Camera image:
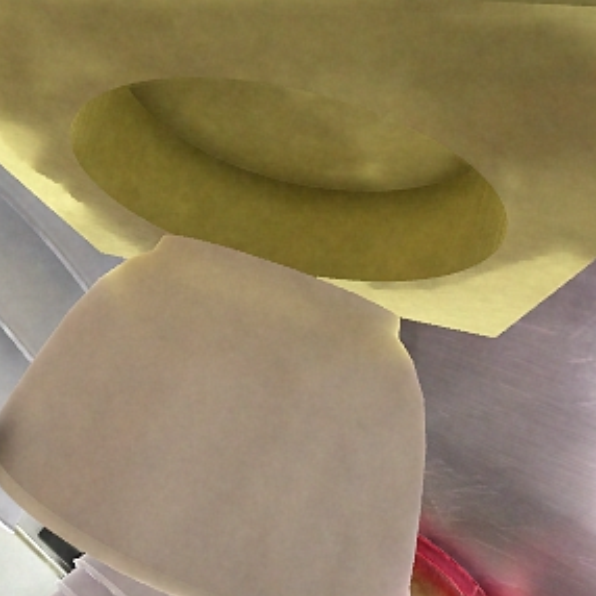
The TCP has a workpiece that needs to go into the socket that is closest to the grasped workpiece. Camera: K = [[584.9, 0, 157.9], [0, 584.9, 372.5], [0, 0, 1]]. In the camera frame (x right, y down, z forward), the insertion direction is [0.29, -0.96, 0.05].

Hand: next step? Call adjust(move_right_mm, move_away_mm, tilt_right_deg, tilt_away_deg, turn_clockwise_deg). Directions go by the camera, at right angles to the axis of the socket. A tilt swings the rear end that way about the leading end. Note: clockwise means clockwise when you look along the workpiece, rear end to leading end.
adjust(-5.1, -8.8, 5, -10, 0)
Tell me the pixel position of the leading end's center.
(277, 279)
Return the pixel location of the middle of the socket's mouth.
(271, 207)
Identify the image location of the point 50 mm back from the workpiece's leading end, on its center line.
(192, 499)
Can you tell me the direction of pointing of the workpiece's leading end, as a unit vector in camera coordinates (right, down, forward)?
[0.34, -0.93, -0.12]
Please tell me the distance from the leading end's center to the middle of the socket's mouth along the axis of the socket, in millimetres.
10.8 mm
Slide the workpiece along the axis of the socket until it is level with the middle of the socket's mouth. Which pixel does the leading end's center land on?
(291, 229)
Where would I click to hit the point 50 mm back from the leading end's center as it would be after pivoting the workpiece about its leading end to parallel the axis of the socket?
(208, 515)
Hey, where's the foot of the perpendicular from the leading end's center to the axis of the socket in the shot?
(255, 260)
